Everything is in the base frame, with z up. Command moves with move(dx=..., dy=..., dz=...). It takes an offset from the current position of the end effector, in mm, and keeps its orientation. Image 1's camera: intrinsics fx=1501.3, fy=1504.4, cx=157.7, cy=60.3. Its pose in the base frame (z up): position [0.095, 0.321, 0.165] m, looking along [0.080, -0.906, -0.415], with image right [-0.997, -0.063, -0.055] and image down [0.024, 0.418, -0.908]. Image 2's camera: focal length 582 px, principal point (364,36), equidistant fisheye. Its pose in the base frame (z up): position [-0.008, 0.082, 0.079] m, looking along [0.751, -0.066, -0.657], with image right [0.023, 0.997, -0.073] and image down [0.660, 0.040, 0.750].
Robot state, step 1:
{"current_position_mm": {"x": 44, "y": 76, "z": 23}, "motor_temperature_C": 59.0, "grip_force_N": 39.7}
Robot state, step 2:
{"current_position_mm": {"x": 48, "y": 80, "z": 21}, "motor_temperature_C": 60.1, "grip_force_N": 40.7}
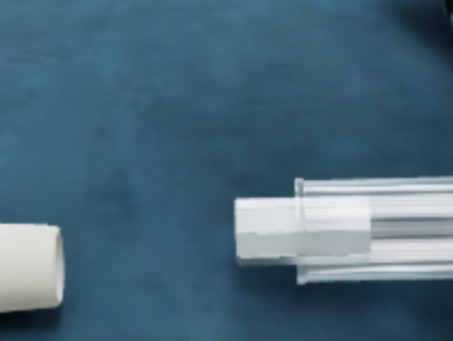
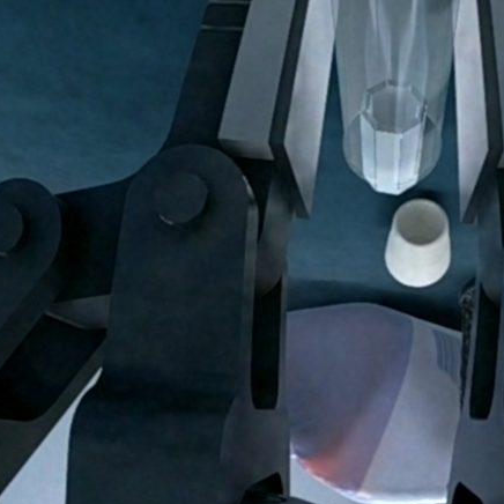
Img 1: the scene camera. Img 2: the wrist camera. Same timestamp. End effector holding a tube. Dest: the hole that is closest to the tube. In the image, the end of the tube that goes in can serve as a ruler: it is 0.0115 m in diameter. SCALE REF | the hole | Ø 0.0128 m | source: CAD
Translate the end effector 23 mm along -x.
move(dx=-23, dy=0, dz=0)
